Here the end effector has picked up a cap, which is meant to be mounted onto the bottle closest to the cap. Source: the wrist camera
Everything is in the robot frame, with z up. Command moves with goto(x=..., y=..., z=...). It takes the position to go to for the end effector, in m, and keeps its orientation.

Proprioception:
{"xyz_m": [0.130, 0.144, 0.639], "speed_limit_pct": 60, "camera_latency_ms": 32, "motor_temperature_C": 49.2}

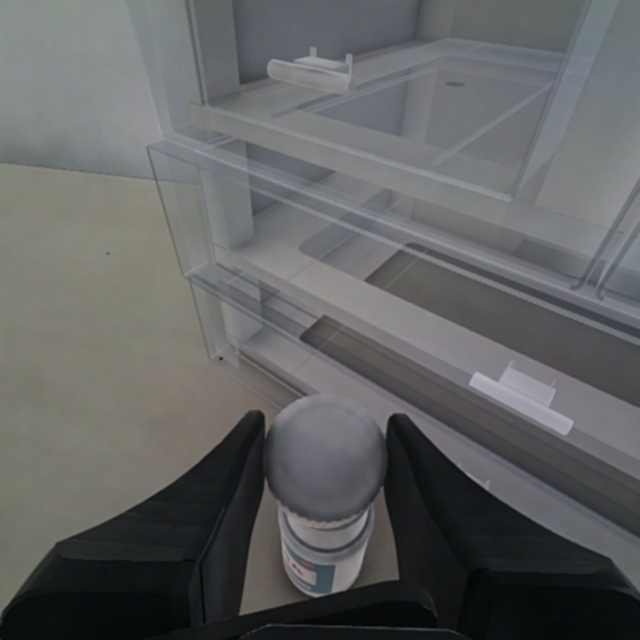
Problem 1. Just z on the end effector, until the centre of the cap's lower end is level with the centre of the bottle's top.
goto(x=0.130, y=0.144, z=0.622)
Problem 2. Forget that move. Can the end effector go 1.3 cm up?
goto(x=0.130, y=0.144, z=0.652)
